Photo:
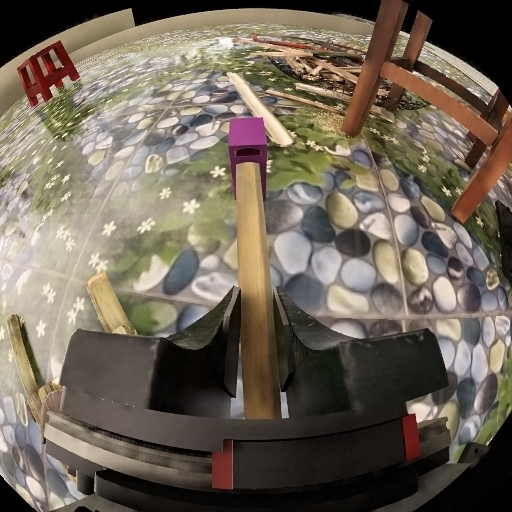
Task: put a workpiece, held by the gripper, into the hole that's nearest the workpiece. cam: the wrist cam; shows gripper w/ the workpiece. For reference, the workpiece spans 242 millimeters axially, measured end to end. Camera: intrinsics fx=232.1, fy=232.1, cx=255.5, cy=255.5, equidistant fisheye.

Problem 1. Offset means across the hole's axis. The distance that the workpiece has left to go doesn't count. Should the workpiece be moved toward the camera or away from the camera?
toward the camera
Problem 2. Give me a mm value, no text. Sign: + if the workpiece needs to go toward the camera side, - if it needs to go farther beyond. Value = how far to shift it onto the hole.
3.8
